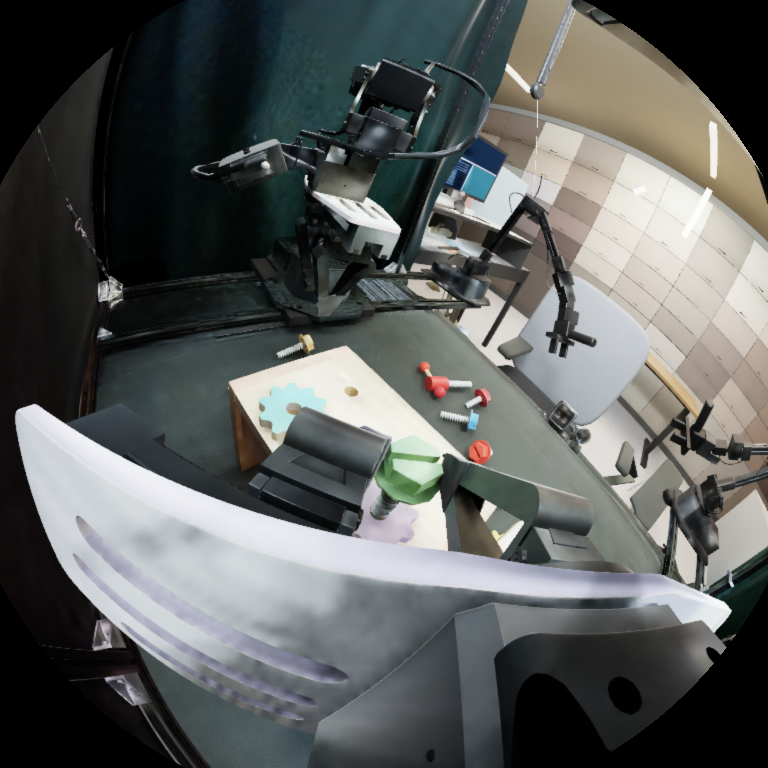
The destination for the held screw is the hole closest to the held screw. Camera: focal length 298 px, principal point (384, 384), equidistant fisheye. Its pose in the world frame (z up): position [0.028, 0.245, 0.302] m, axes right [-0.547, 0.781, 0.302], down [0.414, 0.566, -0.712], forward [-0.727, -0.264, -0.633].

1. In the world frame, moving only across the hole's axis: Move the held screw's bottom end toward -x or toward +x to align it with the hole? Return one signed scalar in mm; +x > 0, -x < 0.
-2.8
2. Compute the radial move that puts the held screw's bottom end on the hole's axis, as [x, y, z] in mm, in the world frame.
[-2.8, 0.4, 0.0]
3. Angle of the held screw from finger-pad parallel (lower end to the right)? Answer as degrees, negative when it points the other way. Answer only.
-2
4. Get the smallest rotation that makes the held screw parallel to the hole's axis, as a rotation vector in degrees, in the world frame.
[-1, 1, 0]
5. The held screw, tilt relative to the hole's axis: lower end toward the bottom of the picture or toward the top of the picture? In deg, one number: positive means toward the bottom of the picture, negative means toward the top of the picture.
1
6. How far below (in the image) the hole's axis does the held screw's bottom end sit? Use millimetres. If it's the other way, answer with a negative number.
2.0
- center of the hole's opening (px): (379, 511)
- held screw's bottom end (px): (378, 510)
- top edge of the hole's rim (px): (379, 502)
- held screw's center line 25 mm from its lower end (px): (392, 491)
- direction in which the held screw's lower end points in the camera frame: [-0.30, 0.72, 0.62]
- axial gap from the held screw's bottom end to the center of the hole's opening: 5.8 mm
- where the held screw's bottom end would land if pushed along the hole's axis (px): (376, 513)
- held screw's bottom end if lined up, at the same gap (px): (382, 507)
